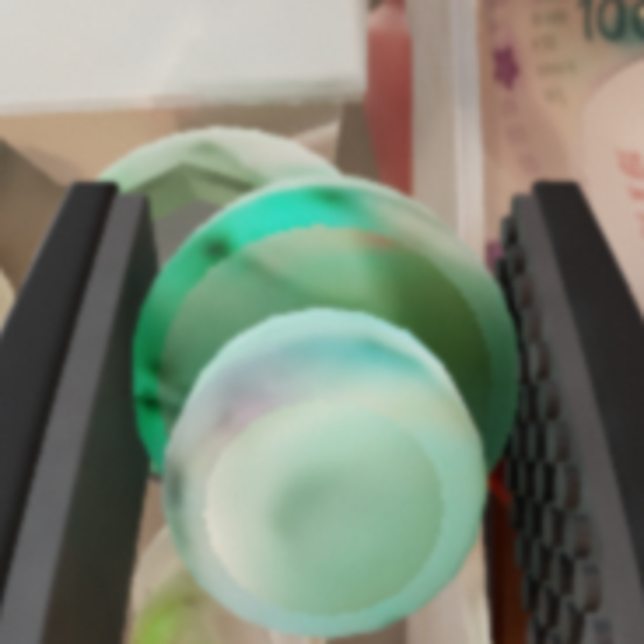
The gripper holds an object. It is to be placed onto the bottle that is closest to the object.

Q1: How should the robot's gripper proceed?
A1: Tilt the object's rear end 15° toward the top of the picture, pivoting on its leading end. Shift the object 14.2 mm left and 5.8 mm toward the top of the picture. Then push it straight on.
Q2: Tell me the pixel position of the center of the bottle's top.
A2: (191, 288)
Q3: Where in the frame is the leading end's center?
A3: (325, 341)
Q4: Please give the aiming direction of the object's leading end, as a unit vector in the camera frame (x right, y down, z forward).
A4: [0.04, -0.13, 0.99]
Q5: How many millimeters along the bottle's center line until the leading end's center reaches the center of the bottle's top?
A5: Hard to tell when looking along the axis: roughly 2 to 13 mm. A look from the side would help.
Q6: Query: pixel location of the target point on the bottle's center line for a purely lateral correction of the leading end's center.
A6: (185, 283)
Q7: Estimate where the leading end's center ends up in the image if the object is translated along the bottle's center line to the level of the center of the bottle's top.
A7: (323, 342)
